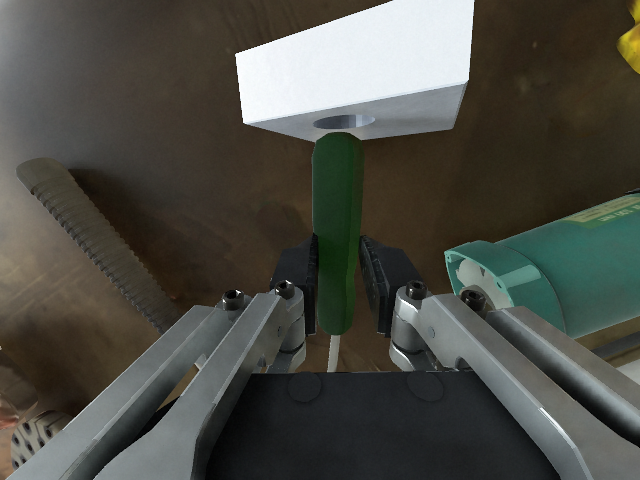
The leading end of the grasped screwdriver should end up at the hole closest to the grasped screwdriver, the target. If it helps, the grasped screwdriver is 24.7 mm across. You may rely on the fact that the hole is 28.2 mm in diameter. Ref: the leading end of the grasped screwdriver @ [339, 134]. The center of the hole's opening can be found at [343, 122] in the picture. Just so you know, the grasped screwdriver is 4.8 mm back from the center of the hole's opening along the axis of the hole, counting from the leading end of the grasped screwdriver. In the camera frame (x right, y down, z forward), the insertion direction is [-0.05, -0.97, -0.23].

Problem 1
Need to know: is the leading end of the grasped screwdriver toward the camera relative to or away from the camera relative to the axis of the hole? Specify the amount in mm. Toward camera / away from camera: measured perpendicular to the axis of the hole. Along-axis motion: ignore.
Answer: 0 mm
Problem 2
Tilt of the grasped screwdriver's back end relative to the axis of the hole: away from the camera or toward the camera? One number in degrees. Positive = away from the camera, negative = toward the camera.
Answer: -3
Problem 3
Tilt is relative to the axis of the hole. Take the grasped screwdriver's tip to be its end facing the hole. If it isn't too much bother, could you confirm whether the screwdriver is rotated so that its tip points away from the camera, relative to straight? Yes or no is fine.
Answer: Yes
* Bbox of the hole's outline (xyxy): [312, 114, 375, 129]
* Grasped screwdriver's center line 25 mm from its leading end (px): [337, 189]
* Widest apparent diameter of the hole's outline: 63 px
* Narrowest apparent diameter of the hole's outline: 14 px
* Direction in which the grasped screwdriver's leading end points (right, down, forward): [0.03, -0.98, -0.18]
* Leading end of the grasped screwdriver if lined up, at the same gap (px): [343, 134]
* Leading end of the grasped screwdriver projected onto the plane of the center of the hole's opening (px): [338, 123]
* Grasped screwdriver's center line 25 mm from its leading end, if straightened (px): [341, 189]
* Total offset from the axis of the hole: 2 mm
